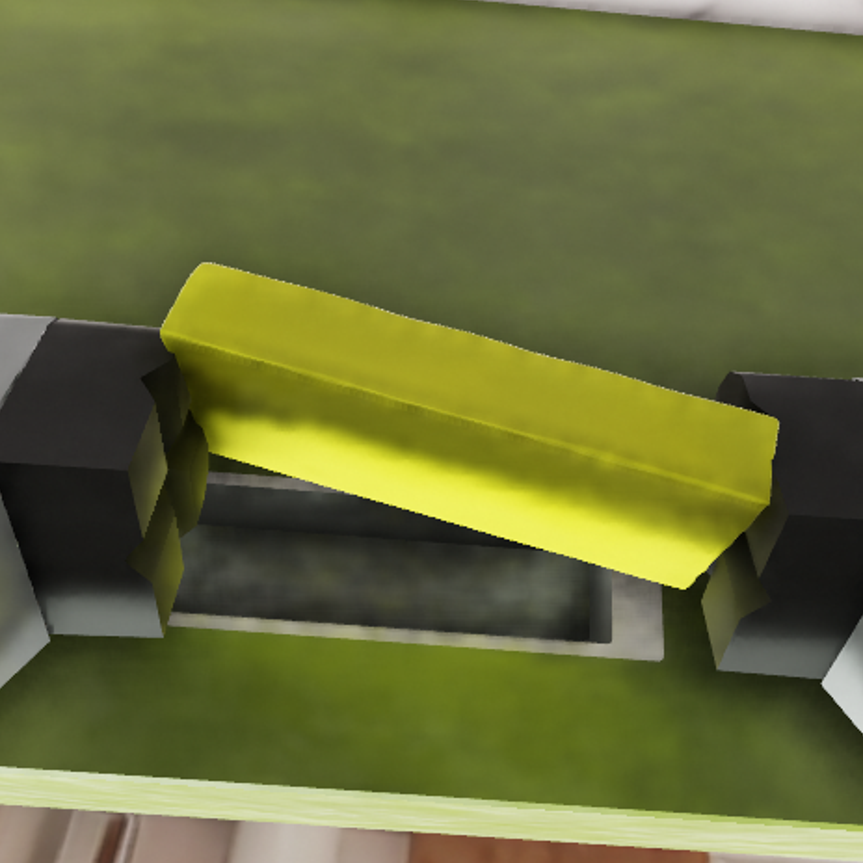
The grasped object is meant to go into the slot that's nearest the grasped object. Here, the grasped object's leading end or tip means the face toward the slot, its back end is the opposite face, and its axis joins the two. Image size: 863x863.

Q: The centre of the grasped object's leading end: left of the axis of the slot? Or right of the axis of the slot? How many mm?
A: 8.9 mm right

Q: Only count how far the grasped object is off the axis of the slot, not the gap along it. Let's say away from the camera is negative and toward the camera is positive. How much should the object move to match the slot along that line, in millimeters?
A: +3.1 mm

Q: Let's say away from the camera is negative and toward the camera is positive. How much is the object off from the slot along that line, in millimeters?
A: -3.1 mm

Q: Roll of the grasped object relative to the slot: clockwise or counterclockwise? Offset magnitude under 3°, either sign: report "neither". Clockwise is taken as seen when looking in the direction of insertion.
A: clockwise

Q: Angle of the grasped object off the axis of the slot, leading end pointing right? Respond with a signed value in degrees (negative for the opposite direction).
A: -1

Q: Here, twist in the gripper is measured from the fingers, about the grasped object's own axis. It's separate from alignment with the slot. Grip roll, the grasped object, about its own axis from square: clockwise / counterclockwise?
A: clockwise
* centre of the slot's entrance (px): (353, 557)
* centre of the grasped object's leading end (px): (452, 485)
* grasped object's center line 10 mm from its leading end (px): (461, 434)
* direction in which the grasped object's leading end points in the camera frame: [-0.07, 0.46, 0.88]
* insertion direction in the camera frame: [-0.06, 0.47, 0.88]
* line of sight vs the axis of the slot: 20°
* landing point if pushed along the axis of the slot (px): (447, 527)
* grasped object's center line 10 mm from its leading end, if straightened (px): (459, 433)
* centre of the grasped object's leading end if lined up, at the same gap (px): (348, 517)
